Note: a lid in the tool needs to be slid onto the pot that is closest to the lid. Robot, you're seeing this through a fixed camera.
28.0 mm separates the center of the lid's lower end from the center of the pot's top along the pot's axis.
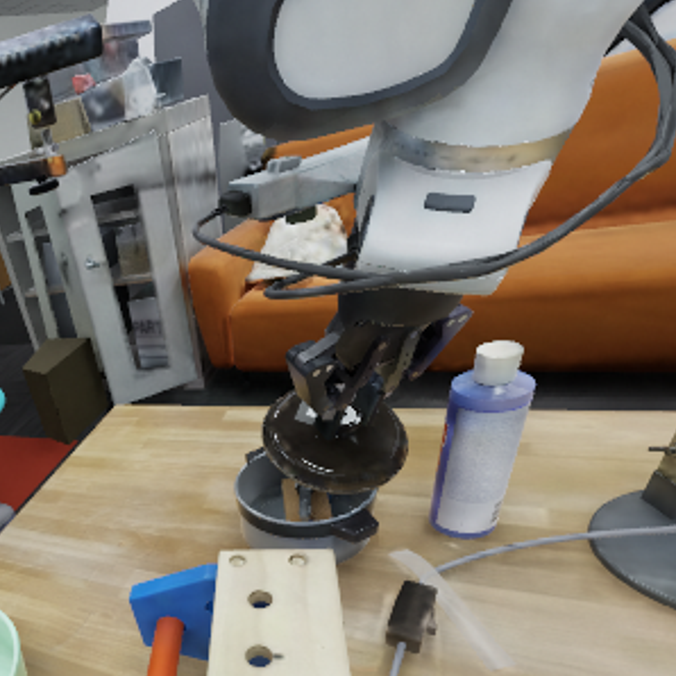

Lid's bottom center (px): (331, 437)
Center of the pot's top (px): (303, 479)
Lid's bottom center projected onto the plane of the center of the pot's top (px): (331, 462)

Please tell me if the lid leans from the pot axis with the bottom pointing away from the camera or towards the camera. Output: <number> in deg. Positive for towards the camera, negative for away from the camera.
-19

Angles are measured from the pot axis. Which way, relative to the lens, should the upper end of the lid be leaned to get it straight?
Away from the lens

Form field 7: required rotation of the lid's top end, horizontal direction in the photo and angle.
Left, 14°

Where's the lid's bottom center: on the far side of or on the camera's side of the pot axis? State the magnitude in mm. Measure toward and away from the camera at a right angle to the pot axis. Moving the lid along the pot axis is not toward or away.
Hard to tell from this view: somewhere between 24.0 mm to the far side and 39.0 mm to the far side. I'd look again from closer, or from another side.
